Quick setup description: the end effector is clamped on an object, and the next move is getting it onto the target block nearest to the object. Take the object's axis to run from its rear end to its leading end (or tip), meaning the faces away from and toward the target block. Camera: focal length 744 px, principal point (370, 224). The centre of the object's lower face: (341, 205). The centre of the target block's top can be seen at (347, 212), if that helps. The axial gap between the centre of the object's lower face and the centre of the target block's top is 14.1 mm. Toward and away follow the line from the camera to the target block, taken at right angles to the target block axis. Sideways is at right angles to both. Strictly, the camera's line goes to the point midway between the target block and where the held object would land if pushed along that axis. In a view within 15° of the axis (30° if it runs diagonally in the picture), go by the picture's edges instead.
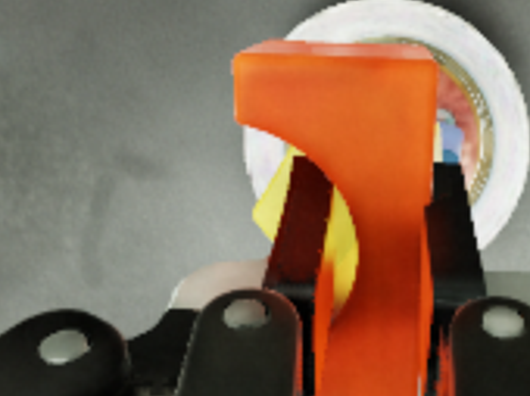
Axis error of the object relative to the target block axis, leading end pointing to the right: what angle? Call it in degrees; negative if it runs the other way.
-6
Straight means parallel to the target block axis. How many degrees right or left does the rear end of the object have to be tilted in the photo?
6° left.
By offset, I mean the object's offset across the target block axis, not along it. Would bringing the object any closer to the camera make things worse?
Yes
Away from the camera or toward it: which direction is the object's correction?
Away from the camera.
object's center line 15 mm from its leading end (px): (336, 230)
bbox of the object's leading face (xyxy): [263, 38, 428, 352]
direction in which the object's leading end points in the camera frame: [0.02, -0.30, 0.95]
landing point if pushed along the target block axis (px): (352, 188)
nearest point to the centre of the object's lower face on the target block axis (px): (335, 232)
